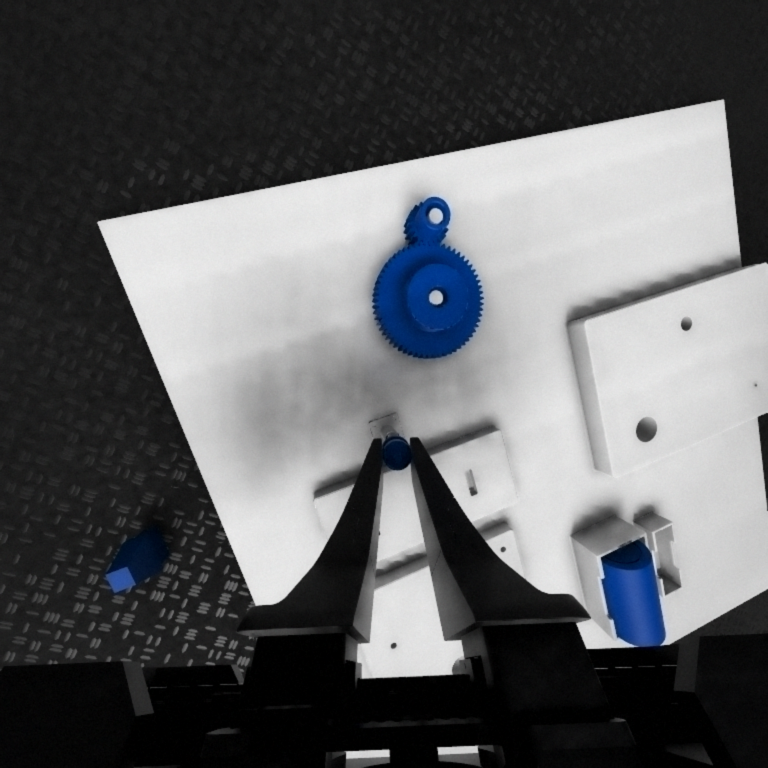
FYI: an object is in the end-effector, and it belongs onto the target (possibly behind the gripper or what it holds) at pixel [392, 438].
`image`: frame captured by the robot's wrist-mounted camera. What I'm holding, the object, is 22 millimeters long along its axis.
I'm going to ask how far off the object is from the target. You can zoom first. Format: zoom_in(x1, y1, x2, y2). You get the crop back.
zoom_in(340, 420, 440, 520)
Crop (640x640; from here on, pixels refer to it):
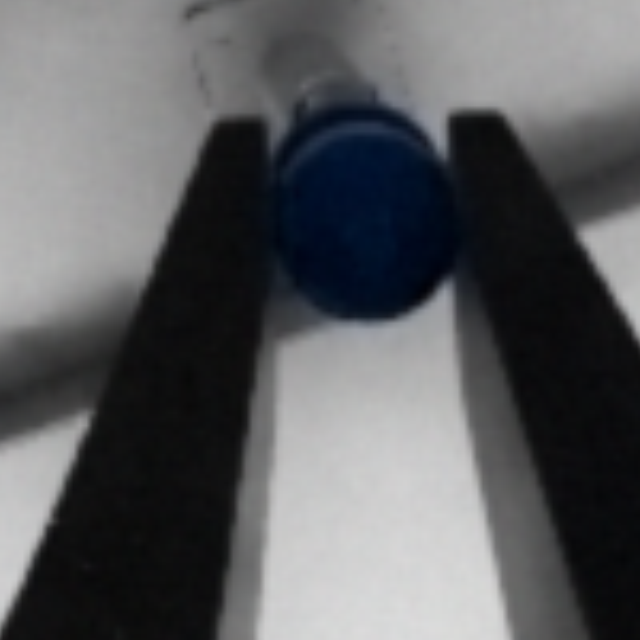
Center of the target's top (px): (337, 121)
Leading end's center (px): (355, 190)
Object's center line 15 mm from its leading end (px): (368, 228)
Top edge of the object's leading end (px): (354, 98)
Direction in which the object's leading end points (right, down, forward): [-0.02, 0.06, 1.00]
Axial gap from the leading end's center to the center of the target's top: 4.1 mm
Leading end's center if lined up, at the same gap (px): (348, 135)
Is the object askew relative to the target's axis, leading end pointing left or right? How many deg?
Right, 9°
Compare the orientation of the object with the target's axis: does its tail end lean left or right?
Left
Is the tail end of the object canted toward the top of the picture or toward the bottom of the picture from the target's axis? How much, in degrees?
Up, 8°
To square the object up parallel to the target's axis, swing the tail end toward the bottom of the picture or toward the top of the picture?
Down
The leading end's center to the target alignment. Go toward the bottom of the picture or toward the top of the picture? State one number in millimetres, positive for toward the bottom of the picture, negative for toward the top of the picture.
-4.5
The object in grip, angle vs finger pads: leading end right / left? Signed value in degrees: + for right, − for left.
-1
